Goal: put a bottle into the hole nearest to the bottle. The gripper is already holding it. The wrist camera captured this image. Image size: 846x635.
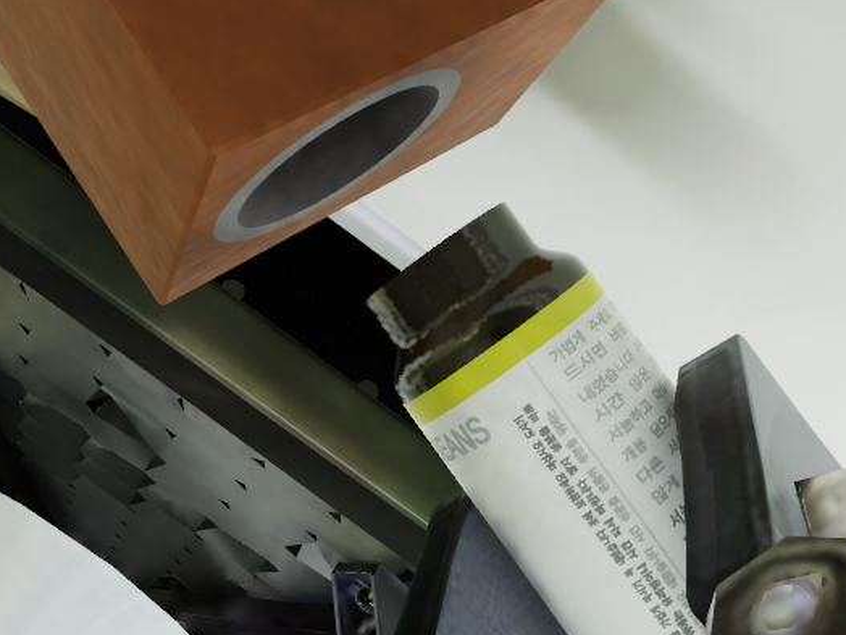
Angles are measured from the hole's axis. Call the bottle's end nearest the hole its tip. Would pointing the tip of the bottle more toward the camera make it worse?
Yes

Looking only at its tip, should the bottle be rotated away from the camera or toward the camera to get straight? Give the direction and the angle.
Away from the camera, 2°

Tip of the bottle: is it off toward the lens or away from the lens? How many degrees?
Toward the lens, 2°

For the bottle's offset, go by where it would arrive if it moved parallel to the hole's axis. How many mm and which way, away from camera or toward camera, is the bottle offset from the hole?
2.8 mm toward the camera.

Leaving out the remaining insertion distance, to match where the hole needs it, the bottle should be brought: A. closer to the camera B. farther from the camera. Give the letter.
B

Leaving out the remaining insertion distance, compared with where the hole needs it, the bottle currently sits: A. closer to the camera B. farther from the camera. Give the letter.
A

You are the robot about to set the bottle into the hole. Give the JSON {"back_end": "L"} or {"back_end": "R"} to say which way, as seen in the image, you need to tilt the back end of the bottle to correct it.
{"back_end": "L"}

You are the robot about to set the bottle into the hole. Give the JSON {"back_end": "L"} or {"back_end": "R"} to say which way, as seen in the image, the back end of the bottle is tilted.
{"back_end": "R"}

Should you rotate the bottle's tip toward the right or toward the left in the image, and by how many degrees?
Toward the right, 2°

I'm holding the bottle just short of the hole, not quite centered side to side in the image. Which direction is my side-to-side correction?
Leftward.
